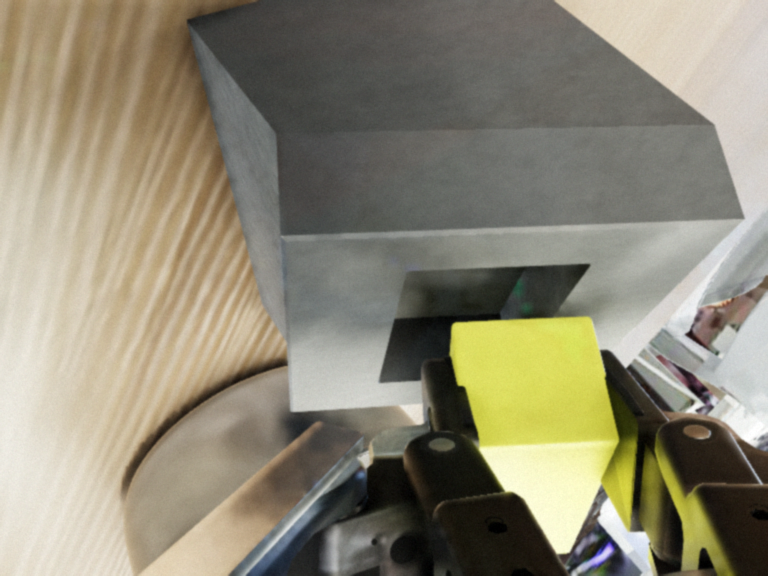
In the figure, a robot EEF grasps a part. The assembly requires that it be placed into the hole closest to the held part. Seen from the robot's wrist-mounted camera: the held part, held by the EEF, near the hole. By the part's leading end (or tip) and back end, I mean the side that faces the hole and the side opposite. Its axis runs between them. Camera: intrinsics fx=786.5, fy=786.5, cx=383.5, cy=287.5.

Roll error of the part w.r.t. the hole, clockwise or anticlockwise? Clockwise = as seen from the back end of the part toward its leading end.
Anticlockwise
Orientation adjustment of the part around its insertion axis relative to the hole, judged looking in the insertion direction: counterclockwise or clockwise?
clockwise
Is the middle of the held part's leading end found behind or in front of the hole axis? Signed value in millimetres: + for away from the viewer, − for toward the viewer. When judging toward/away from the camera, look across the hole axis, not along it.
20
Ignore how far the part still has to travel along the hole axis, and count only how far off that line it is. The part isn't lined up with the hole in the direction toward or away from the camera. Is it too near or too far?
Too far
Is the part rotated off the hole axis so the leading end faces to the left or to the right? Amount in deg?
0°
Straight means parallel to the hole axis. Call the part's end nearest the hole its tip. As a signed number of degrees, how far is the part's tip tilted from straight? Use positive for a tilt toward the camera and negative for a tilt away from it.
-14°
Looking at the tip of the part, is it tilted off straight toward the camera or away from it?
Away
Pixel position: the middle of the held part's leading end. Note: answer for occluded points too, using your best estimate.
(507,391)
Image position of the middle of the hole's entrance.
(467,332)
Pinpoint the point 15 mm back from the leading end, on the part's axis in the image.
(516,449)
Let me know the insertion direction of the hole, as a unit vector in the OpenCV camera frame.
[-0.09, -0.91, 0.41]
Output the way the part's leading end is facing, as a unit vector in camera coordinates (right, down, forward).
[-0.04, -0.78, 0.62]
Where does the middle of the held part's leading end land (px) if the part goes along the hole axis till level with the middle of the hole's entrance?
(501,356)
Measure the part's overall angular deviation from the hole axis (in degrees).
14
